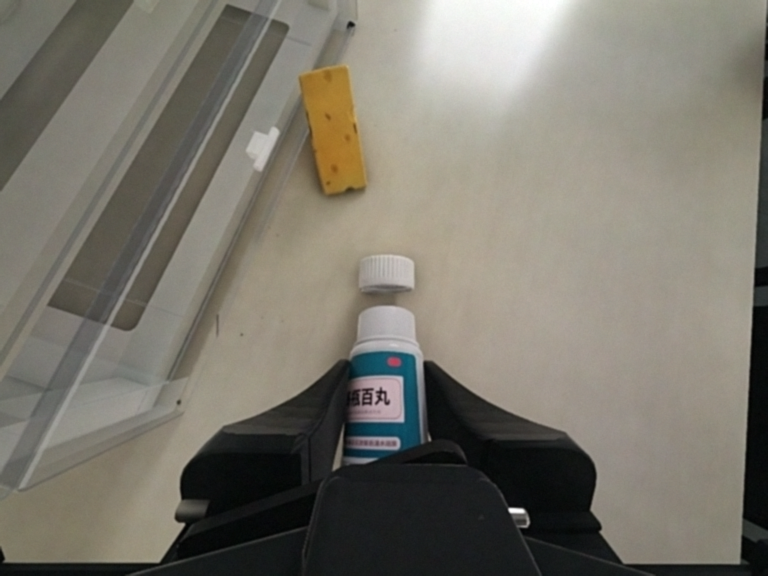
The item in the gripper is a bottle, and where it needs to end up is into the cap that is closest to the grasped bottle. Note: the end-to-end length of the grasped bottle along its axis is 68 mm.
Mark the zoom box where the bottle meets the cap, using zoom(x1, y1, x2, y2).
zoom(270, 220, 540, 490)
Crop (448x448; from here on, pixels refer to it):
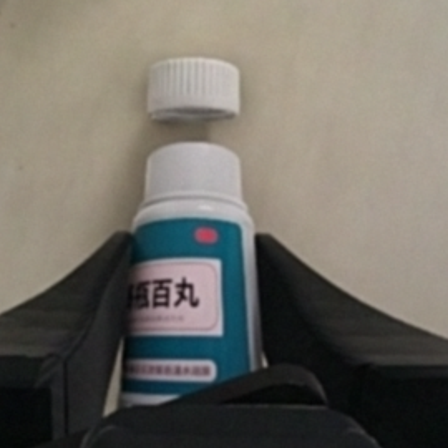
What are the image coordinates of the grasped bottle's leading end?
(193, 164)
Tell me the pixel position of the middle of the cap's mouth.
(193, 115)
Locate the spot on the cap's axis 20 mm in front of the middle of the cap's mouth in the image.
(192, 167)
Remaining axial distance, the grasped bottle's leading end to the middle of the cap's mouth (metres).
0.020 m
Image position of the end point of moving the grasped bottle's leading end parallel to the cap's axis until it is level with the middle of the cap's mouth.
(194, 106)
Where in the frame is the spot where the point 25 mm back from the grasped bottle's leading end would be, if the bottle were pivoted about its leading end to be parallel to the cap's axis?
(192, 242)
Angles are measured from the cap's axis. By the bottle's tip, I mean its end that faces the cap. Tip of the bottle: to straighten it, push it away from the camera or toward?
Toward
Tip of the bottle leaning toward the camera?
No
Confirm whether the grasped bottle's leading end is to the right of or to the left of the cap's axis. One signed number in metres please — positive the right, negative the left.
0.000
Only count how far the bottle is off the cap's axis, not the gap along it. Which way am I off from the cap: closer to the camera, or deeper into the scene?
Closer to the camera.
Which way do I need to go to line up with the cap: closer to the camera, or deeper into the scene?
Deeper into the scene.
